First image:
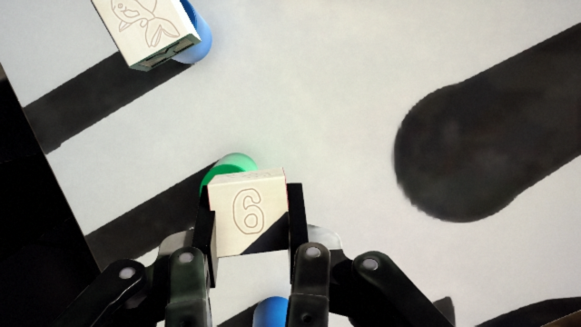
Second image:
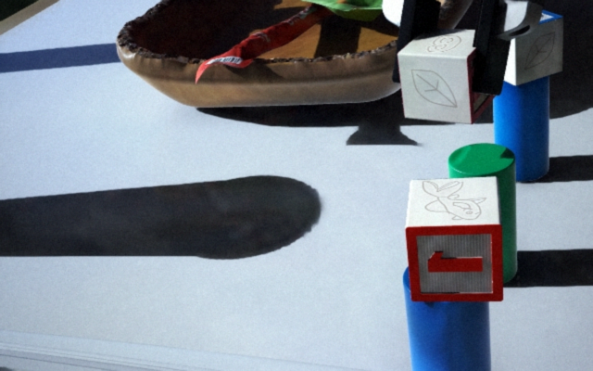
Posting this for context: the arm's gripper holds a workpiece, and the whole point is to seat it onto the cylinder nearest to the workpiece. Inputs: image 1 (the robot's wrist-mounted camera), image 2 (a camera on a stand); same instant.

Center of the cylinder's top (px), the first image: (227, 193)
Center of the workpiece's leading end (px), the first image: (252, 203)
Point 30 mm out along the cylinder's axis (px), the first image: (220, 207)
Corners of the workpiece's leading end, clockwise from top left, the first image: (214, 174), (282, 167), (290, 230), (222, 238)
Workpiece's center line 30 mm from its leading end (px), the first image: (250, 218)
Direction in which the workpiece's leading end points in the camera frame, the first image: [-0.05, -0.11, 0.99]
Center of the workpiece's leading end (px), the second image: (451, 106)
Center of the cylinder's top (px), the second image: (481, 157)
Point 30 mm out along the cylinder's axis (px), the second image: (479, 94)
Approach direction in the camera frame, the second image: [0.14, 0.86, 0.48]
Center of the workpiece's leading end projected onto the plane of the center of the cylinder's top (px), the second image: (453, 152)
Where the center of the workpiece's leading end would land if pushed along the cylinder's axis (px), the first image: (254, 193)
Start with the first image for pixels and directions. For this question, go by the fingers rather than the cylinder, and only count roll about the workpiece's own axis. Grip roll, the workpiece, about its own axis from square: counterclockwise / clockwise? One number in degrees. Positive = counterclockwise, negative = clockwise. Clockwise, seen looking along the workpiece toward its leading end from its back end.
5
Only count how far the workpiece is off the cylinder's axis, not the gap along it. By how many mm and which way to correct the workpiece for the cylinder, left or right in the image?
13.6 mm left
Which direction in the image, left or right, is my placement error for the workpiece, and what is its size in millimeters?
Right, 13.6 mm
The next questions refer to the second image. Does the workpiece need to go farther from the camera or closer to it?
Closer to the camera, by 6.4 mm.
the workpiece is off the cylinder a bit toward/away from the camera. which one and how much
away, 6.4 mm
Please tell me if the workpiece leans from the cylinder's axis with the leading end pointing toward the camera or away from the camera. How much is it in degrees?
Away, 1 degree
